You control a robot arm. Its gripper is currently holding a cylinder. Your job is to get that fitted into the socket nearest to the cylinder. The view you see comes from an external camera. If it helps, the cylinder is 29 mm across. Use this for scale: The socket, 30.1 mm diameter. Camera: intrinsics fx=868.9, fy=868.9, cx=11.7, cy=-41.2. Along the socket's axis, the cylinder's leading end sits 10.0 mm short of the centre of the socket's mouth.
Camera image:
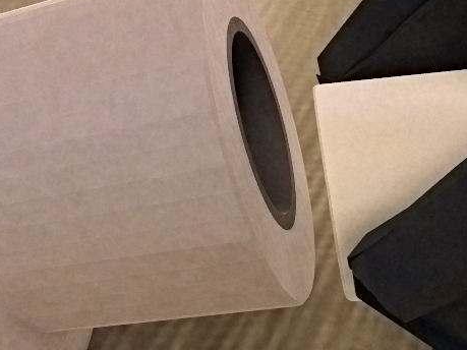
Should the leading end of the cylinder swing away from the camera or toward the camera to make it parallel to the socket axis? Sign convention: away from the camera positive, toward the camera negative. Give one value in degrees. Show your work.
If it were straight, the cylinder would be seen about 81° from end-on
It's seen about 89° from end-on
Its back end leans 89 - 81 = 8° away from the camera, so its leading end points toward the camera
=> 8
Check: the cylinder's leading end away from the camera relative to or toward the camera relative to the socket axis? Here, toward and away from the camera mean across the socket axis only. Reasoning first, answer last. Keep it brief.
Leading end at (328, 189), socket at (262, 119)
Gap along the axis ≈ 10.0 mm
Pushed straight in, it lands at (258, 200)
Its miss has a component of 23.7 px toward the camera
Scale that way ≈ 1.42 px/mm
Offset = 23.7 / 1.42 = 16.7 mm
=> toward
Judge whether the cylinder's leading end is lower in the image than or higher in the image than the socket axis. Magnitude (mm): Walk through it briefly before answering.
Leading end at (328, 189), socket at (262, 119)
Gap along the axis ≈ 10.0 mm
Pushed straight in, it lands at (258, 200)
Its miss has a component of 78.6 px down in the image
Scale that way ≈ 6.74 px/mm
Offset = 78.6 / 6.74 = 11.7 mm
=> lower, 11.7 mm
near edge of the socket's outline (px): (241, 120)
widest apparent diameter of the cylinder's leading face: 219 px
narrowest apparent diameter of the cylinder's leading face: 6 px
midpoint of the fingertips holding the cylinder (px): (393, 214)
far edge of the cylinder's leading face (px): (330, 183)
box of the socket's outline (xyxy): [231, 31, 291, 214]
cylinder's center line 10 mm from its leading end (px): (406, 184)
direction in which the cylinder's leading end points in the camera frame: [-0.93, 0.15, 0.32]
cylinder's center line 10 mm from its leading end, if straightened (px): (404, 177)
